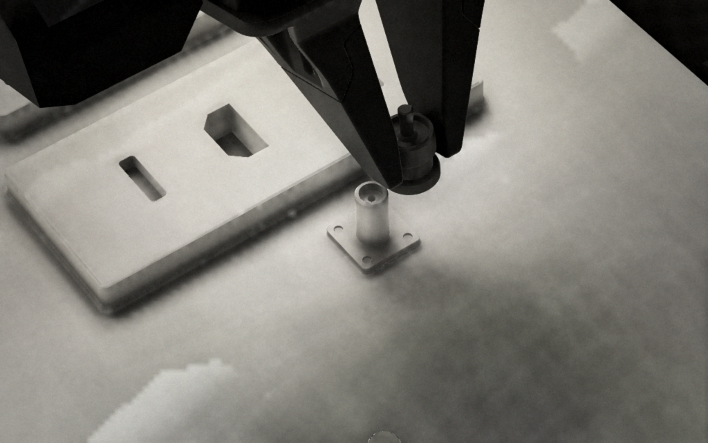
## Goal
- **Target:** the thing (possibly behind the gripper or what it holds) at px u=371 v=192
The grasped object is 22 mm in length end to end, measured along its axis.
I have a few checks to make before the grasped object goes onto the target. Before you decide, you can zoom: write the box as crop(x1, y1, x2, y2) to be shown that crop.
crop(320, 80, 480, 240)
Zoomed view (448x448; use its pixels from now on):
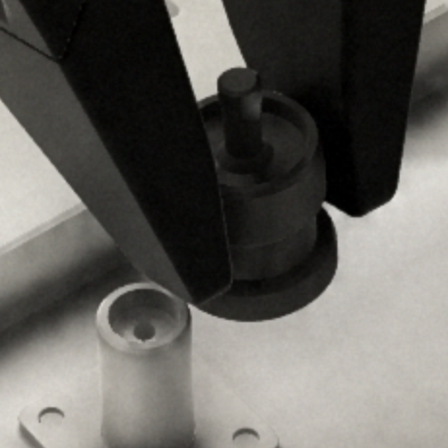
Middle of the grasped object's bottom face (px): x=253, y=264
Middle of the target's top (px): x=143, y=315
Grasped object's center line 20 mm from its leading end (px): x=240, y=98
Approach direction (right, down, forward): [0.03, 0.65, 0.76]
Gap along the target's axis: 3 mm
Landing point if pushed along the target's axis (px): x=254, y=284
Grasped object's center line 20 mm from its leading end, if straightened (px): x=250, y=107

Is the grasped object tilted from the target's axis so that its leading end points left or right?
Right

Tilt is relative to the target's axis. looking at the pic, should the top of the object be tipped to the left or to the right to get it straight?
right

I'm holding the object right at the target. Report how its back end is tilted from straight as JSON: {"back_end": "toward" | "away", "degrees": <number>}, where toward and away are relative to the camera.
{"back_end": "away", "degrees": 3.3}

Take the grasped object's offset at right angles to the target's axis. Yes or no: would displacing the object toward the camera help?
Yes
